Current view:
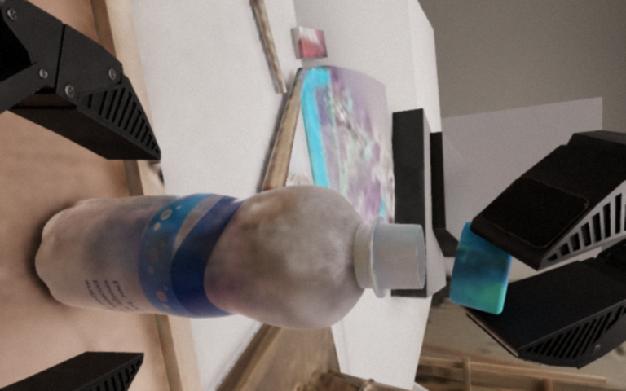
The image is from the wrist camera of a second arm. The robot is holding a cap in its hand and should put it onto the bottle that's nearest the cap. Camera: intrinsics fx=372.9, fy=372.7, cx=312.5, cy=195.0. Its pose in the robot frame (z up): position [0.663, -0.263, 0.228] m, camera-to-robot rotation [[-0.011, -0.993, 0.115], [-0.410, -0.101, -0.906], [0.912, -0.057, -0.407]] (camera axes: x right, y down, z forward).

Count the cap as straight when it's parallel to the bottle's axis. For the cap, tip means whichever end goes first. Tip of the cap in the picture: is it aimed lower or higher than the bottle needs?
higher
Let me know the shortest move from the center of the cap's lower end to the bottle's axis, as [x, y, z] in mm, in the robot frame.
[1.8, 0.7, 0.0]
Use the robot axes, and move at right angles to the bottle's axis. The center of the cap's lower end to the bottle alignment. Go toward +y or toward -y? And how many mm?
Can't tell exactly from this view: somewhere between 6 mm -y and 5 mm +y. A closer look or another angle would help.
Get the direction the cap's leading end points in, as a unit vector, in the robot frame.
[0.23, -0.06, -0.97]
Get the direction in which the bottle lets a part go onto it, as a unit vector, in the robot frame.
[0.00, 0.00, -1.00]
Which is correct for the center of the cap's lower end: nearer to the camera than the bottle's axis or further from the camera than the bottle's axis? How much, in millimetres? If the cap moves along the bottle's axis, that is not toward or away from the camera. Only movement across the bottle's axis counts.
Hard to tell from this view: somewhere between 5 mm nearer and 7 mm further. A closer look or another angle would help.
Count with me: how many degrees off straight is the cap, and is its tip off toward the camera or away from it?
3 degrees, away from the camera.
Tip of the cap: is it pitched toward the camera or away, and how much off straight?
Away, 3°
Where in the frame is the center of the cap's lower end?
(459, 261)
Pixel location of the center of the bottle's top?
(421, 256)
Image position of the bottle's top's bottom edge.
(422, 289)
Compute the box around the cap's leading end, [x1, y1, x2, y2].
[449, 221, 468, 301]
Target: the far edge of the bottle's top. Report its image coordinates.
(425, 256)
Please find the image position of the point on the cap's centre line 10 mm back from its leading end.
(487, 268)
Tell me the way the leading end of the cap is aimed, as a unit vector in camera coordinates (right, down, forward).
[-0.86, -0.17, 0.48]
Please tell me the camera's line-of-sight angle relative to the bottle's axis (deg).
82
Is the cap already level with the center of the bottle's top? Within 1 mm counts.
no
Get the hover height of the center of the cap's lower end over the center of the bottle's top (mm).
14
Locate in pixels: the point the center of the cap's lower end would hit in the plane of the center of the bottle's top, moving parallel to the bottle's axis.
(421, 260)
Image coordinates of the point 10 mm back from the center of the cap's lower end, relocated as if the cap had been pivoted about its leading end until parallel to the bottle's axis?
(488, 261)
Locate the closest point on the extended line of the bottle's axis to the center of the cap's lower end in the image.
(458, 256)
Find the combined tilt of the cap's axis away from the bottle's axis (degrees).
14
